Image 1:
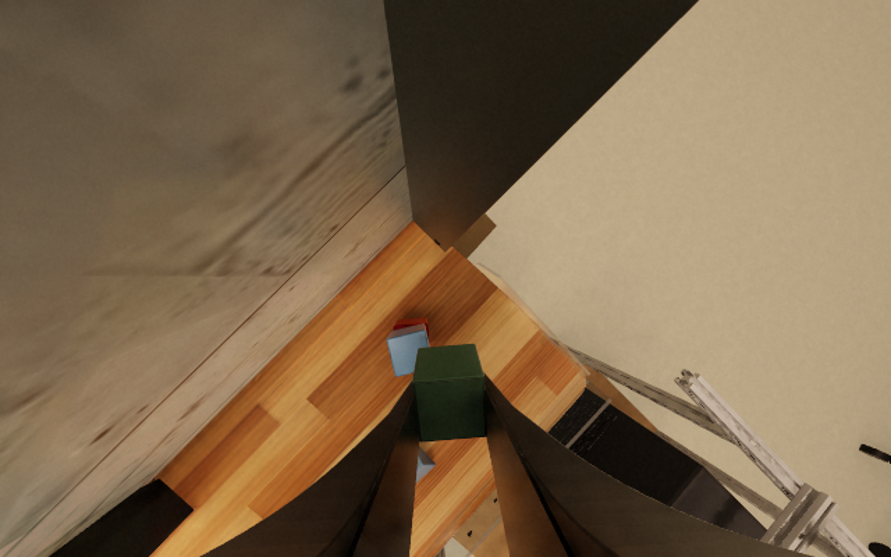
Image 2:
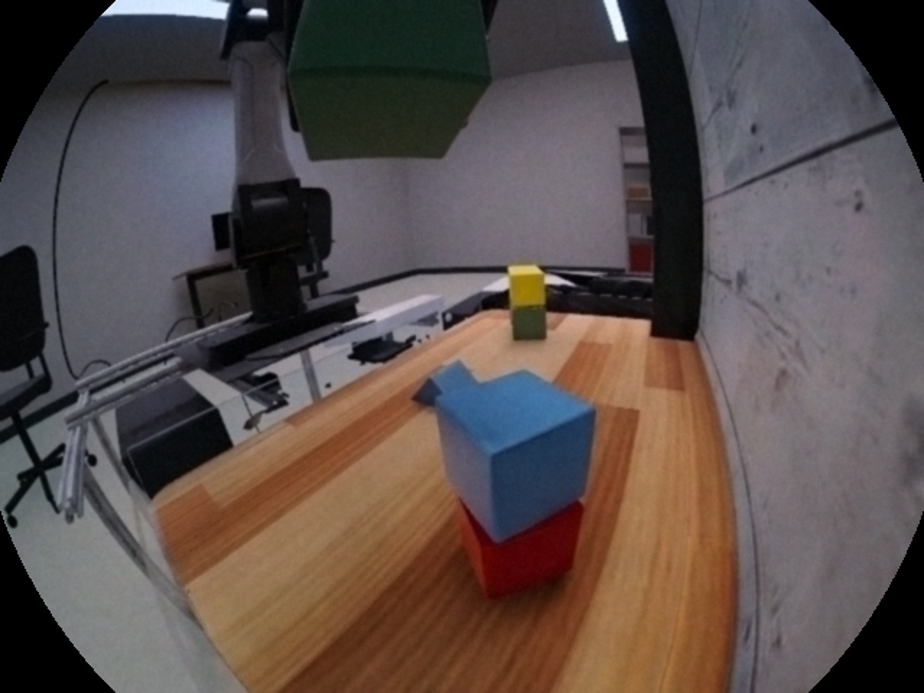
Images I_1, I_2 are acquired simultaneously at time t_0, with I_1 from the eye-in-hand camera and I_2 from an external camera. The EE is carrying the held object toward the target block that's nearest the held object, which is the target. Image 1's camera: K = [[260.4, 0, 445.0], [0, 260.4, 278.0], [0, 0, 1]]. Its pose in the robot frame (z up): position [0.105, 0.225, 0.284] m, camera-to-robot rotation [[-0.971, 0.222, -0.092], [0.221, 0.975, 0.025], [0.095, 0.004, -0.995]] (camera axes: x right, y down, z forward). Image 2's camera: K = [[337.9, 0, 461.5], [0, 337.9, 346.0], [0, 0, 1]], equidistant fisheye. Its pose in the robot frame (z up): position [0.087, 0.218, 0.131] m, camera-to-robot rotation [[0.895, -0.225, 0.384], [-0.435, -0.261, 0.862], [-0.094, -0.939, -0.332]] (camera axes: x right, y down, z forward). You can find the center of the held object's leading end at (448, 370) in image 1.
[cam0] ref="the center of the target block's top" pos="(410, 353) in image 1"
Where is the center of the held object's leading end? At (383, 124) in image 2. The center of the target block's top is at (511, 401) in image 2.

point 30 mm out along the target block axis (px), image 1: (408, 367)
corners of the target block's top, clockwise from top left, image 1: (385, 339), (425, 329), (433, 367), (394, 378)
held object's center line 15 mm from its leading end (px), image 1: (449, 389)
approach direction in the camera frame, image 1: [-0.10, 0.00, 1.00]
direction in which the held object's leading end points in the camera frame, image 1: [-0.02, -0.22, 0.98]
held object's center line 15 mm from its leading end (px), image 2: (384, 63)
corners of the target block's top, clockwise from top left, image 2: (432, 395), (525, 367), (599, 406), (489, 455)
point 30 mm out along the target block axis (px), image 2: (505, 274)
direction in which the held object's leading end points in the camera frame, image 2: [0.07, 0.99, 0.11]
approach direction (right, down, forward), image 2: [0.09, 0.94, 0.33]
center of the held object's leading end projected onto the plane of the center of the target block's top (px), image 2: (424, 440)
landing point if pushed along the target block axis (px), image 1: (439, 341)
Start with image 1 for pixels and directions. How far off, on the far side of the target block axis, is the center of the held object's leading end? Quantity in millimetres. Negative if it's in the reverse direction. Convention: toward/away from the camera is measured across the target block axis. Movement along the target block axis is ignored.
-7
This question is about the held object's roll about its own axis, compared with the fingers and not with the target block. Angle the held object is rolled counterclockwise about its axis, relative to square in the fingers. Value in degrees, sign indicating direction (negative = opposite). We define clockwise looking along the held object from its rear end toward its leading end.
1
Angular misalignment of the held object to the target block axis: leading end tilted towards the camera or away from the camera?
towards
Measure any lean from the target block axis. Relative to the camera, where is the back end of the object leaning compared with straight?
Away from the camera
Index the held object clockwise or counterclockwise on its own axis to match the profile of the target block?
counterclockwise
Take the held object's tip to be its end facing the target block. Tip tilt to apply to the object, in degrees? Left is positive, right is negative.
+5°
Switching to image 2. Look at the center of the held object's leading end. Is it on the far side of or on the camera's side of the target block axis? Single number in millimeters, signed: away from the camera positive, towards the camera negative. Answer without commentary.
-13
